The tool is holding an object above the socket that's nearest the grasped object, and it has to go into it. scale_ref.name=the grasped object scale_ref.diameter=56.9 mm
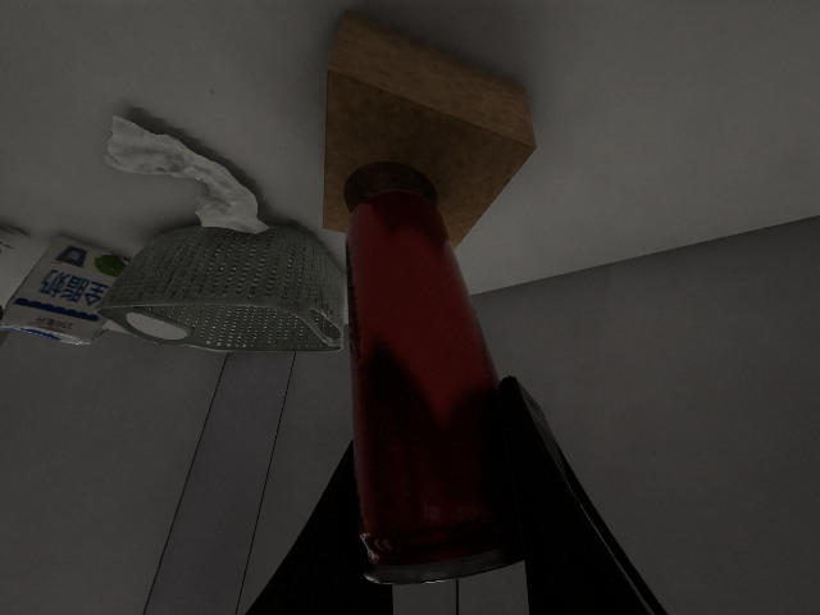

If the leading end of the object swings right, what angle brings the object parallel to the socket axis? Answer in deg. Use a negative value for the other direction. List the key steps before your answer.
Leading end at [393, 226]
50 mm back along its center line: [406, 292]
If it were straight, that would be at [386, 302]
The difference has a component of 18.2 px right
At about 1.97 px/mm, that's 18.2 / 1.97 = 9.2 mm
Its back end leans asin(9.2 / 50) = 11° that way, so its leading end points left
=> 11
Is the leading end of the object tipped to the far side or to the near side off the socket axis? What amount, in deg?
12° to the far side
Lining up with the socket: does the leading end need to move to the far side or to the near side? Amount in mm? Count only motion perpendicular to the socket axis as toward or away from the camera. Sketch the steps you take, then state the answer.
Leading end at [393, 226], socket at [391, 202]
Gap along the axis ≈ 17.7 mm
Pushed straight in, it lands at [395, 203]
Its miss has a component of 0.1 px to the far side
Scale that way ≈ 1.2 px/mm
Offset = 0.1 / 1.2 = 0.1 mm
=> 0.1 mm to the near side
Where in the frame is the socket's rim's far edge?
[388, 232]
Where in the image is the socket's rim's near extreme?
[394, 161]
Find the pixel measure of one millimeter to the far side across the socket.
1.2
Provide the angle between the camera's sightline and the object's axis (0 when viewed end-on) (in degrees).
40
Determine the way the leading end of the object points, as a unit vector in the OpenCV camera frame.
[-0.16, -0.82, 0.55]
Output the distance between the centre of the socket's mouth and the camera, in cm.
18.1 cm
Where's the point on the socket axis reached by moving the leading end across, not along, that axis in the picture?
[388, 225]
